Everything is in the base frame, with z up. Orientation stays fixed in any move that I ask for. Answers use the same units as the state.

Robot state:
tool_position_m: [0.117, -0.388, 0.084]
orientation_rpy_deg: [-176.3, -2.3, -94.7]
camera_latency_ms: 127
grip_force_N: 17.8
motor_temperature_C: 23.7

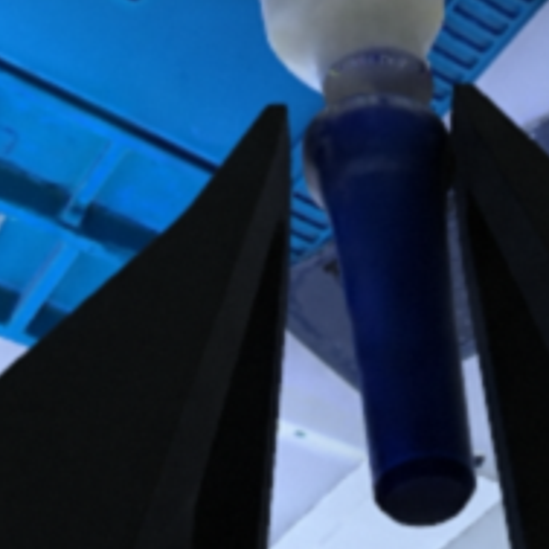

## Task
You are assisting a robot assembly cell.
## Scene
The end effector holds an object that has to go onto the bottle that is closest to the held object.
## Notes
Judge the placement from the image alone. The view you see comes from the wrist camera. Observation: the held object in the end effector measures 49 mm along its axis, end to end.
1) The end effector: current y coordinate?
-0.388
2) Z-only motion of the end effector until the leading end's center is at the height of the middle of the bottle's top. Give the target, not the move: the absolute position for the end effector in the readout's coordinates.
[0.117, -0.388, 0.077]
